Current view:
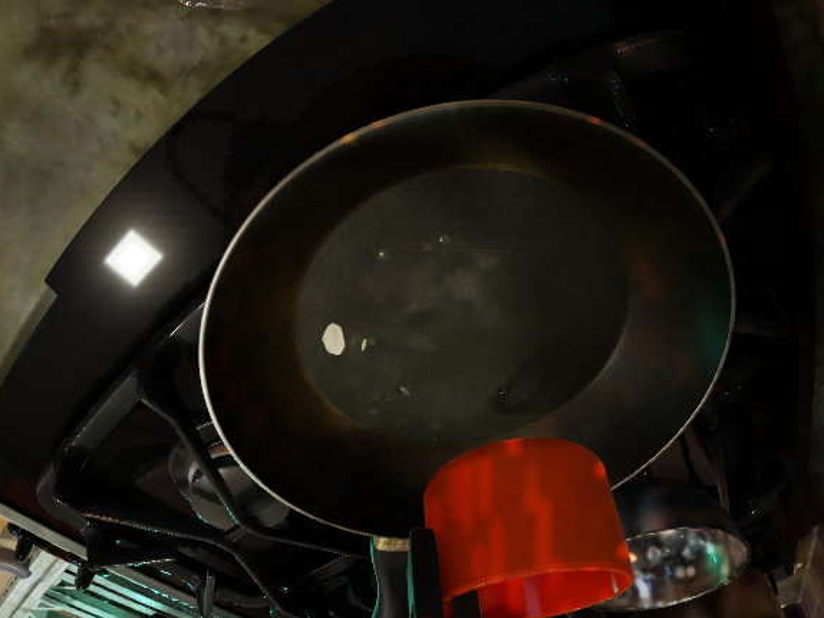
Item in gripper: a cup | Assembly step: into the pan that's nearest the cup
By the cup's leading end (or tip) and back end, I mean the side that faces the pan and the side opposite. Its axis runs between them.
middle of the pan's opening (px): [483, 383]
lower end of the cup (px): [513, 479]
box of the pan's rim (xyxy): [205, 107, 726, 539]
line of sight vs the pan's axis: 41°
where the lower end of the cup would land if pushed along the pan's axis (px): [475, 361]
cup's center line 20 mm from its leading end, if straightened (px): [531, 537]
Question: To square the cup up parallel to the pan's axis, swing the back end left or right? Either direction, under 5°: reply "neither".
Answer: right
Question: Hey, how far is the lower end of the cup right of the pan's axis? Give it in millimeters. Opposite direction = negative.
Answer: -0.4
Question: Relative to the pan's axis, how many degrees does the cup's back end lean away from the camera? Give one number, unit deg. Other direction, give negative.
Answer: +12
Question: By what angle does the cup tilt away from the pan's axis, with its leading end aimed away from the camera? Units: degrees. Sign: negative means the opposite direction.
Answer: -12
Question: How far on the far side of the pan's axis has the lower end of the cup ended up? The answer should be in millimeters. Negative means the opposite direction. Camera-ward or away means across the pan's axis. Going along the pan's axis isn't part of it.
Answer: -11.0
